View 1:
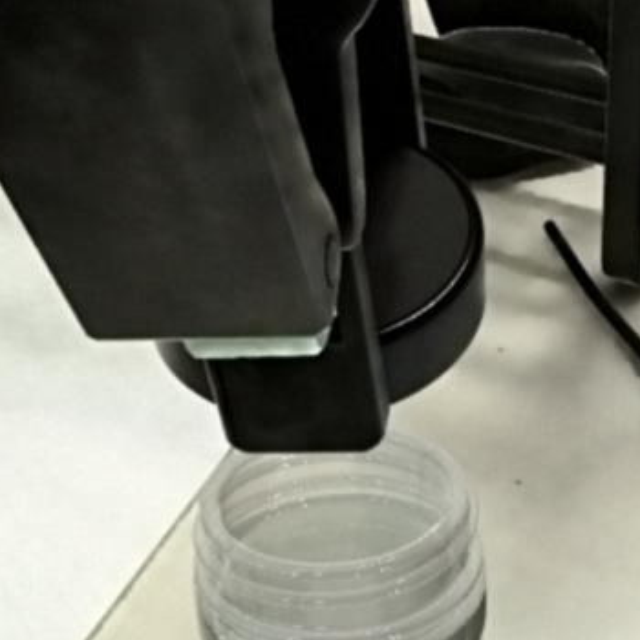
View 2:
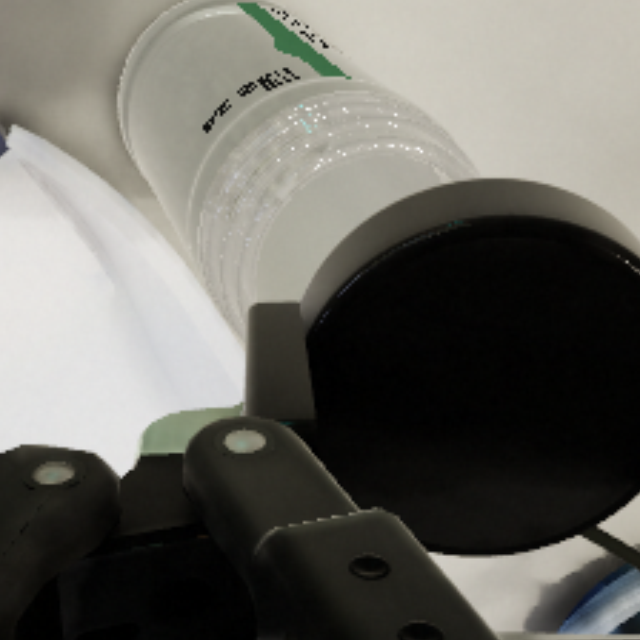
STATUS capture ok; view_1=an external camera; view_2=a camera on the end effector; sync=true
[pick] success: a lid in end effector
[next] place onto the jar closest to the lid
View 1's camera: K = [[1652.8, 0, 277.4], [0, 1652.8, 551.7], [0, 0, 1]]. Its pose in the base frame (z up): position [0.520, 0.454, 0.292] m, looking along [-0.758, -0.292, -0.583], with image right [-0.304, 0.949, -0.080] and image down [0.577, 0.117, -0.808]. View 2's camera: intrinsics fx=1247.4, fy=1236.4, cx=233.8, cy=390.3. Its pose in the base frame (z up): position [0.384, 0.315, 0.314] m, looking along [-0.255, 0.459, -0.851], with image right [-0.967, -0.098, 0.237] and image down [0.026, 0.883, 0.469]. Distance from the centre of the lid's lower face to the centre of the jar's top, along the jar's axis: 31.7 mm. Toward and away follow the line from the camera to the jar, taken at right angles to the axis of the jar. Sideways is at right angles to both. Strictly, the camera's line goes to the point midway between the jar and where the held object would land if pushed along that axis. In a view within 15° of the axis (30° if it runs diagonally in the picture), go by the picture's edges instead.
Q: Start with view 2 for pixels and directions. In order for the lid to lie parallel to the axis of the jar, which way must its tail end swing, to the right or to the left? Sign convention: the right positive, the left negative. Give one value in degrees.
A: 13
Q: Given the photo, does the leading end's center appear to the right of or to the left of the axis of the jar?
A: right
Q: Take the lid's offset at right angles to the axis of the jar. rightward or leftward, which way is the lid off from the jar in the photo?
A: rightward
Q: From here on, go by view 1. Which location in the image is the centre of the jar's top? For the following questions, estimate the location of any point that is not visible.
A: (332, 491)
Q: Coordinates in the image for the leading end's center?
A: (316, 299)
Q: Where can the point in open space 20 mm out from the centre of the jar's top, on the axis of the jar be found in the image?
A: (324, 380)
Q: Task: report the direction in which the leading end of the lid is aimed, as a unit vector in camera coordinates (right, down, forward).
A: [0.10, 0.62, 0.78]
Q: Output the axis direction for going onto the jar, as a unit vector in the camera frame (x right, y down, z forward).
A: [0.08, 0.81, 0.58]
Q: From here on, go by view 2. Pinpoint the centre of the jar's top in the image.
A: (372, 272)
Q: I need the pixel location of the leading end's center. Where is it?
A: (478, 353)
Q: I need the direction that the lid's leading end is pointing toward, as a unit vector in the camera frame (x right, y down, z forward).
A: [0.03, -0.51, 0.86]
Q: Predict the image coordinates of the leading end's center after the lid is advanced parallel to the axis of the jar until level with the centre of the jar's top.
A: (395, 263)
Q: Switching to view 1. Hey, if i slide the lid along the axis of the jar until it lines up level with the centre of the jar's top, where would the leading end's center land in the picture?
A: (329, 478)
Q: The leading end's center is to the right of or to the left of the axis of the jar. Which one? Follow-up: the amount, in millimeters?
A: 0 mm
